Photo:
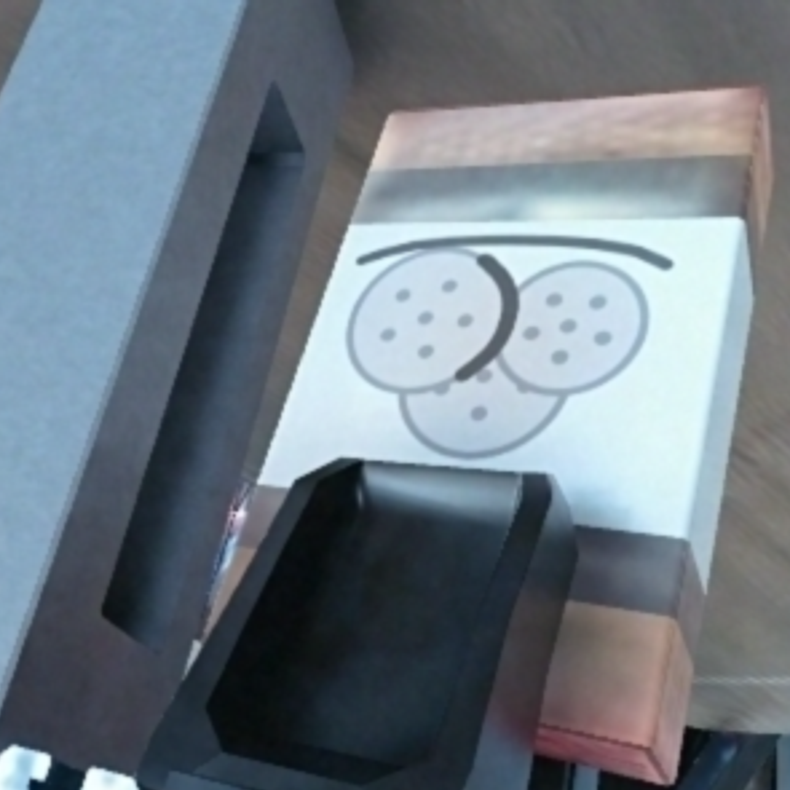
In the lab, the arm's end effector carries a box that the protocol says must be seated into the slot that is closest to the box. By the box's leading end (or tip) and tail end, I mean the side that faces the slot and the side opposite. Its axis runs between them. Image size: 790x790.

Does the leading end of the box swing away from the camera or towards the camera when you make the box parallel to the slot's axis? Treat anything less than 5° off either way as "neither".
towards
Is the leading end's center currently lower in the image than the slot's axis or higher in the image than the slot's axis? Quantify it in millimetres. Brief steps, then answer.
Leading end at (329, 377), slot at (220, 347)
Gap along the axis ≈ 14.4 mm
Pushed straight in, it lands at (224, 370)
Its miss has a component of 22.8 px down in the image
Scale that way ≈ 7.78 px/mm
Offset = 22.8 / 7.78 = 2.9 mm
So: lower, 2.9 mm
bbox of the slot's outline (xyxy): [98, 73, 307, 658]
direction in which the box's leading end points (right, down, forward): [-0.87, -0.08, 0.49]
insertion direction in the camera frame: [-0.94, -0.08, 0.34]
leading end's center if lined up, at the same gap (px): (326, 353)
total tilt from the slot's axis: 9°
